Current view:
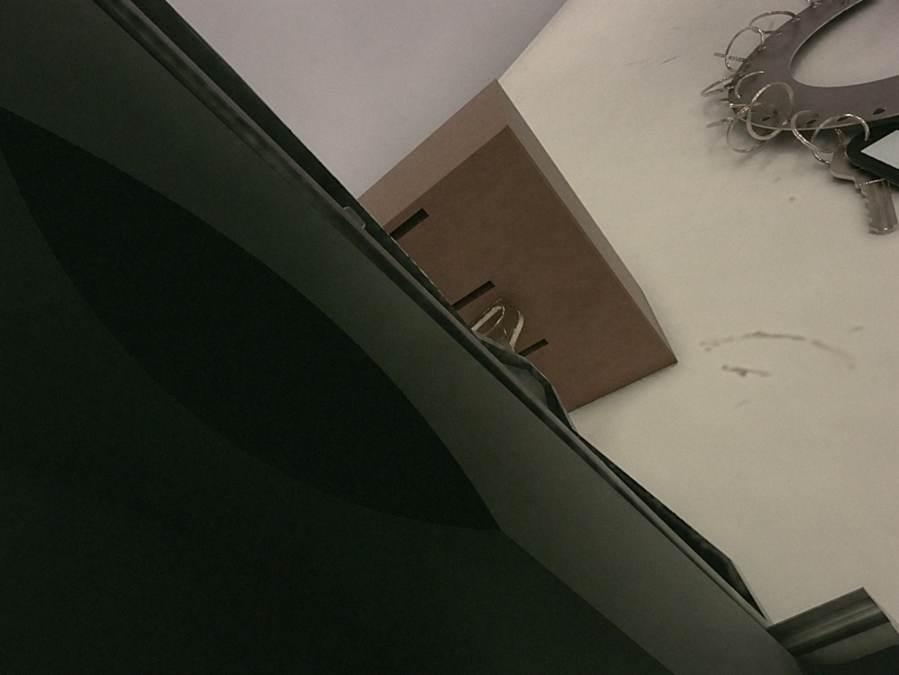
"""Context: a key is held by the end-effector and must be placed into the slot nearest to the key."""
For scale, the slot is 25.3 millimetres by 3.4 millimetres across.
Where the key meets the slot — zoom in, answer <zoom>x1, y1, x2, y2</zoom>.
<zoom>410, 220, 590, 400</zoom>
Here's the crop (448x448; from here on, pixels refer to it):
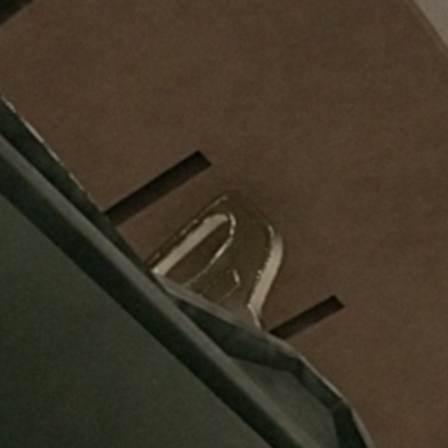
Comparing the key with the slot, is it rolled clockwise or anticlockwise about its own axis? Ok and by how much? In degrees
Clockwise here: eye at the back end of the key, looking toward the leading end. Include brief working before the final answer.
Across its leading end, its midline runs from (136, 273) to (233, 186)
Matched to the slot, that would run from (132, 270) to (237, 190)
So it's rolled about 6° anticlockwise
Answer: 6 degrees anticlockwise
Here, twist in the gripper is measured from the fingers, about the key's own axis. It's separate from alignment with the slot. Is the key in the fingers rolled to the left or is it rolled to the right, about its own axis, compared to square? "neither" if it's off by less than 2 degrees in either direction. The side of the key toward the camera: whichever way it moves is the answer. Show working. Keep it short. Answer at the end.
Across its leading end, its midline runs from (136, 273) to (233, 186)
Square in the fingers, that would run from (136, 273) to (234, 186)
So it's rolled about 1° to the left
Answer: neither
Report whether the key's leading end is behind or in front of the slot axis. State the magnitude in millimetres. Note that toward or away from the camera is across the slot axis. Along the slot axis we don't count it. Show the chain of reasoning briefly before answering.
Leading end at (184, 231), slot at (134, 203)
Gap along the axis ≈ 9.2 mm
Pushed straight in, it lands at (180, 190)
Its miss has a component of 10.4 px toward the viewer
Scale that way ≈ 5.61 px/mm
Offset = 10.4 / 5.61 = 1.9 mm
Answer: 1.9 mm in front
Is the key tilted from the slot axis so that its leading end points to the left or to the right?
left
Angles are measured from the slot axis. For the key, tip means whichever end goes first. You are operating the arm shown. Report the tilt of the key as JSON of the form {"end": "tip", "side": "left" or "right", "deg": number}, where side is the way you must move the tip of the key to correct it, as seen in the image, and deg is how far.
{"end": "tip", "side": "right", "deg": 11}
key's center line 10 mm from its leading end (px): (202, 277)
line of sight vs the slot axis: 37 degrees
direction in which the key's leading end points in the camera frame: [-0.18, -0.65, 0.74]
